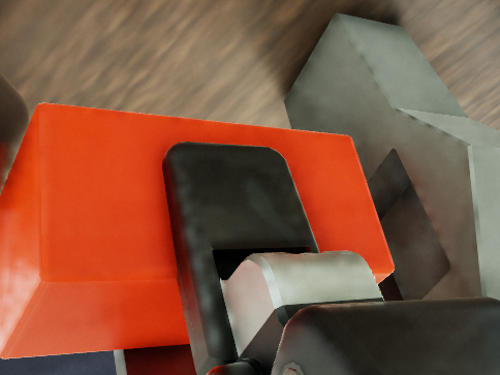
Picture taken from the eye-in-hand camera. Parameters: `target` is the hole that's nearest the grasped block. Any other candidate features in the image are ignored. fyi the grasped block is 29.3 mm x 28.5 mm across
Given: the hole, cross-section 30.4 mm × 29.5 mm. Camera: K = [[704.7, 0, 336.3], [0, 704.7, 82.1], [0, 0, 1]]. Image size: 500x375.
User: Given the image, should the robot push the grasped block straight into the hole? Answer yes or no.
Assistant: No. Roll the grasped block 7.2° counterclockwise, as seen from its tail end. Move the grasped block 2.1 mm toward the bottom of the picture and 2.9 mm to the far side. Then slide it straight in.

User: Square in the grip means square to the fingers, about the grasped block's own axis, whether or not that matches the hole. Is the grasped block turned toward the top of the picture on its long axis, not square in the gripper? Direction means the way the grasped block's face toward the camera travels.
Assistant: no

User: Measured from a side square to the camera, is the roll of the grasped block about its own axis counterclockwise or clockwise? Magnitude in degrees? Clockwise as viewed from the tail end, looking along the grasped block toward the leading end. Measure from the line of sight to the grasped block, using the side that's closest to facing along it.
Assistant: 28.8° counterclockwise

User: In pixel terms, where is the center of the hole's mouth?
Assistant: (385, 245)

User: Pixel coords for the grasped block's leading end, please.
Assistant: (336, 234)

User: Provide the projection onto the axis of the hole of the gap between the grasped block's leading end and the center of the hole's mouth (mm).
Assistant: 14.4

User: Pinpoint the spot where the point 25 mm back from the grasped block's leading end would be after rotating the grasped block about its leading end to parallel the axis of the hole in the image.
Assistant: (220, 232)

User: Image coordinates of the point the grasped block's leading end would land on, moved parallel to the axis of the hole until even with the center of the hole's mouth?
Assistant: (393, 235)
